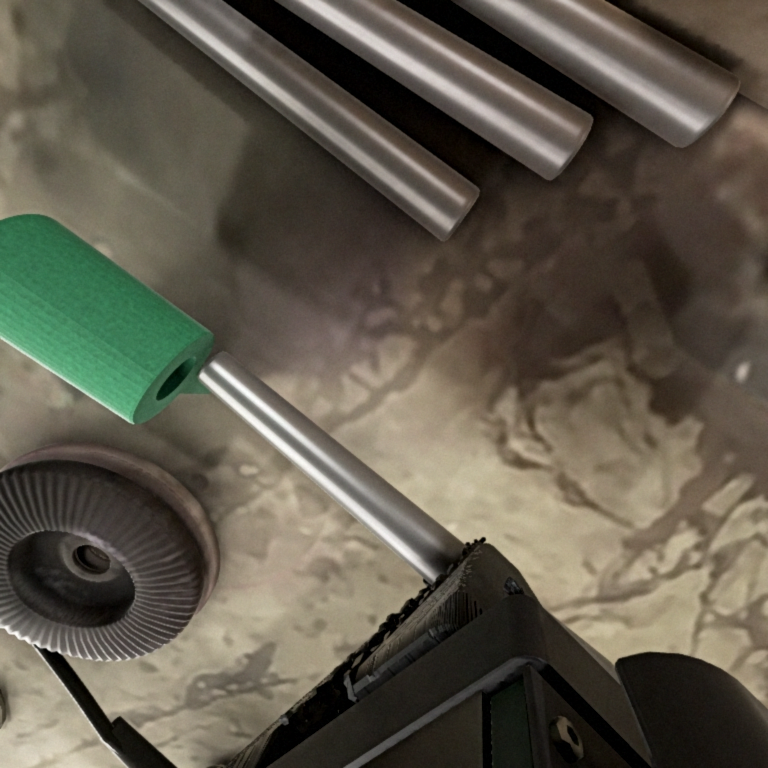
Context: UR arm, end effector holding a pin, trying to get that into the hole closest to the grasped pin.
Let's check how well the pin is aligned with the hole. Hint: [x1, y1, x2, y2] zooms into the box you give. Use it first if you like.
[90, 260, 360, 530]
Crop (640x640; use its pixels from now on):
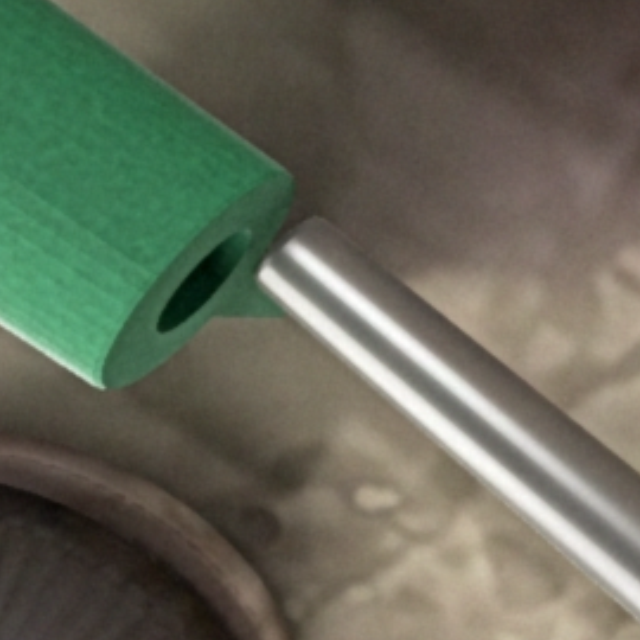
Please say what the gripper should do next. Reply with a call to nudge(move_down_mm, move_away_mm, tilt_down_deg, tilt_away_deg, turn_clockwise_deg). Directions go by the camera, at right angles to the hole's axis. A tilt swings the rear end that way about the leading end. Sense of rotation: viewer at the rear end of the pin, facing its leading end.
nudge(7.9, -3.4, -5, 2, 0)
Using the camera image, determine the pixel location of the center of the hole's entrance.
[205, 280]
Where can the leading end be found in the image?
[285, 246]
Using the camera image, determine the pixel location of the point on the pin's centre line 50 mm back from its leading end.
[616, 524]
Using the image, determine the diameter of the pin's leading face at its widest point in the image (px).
95 px
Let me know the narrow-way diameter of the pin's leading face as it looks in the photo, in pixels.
23 px
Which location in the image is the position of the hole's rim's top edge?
[249, 230]
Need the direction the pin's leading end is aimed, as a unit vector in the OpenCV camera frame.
[-0.74, -0.66, -0.11]
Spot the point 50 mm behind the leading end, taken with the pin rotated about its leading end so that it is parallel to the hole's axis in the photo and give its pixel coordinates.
[634, 493]
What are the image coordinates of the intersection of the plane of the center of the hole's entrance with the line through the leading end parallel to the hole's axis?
[260, 229]
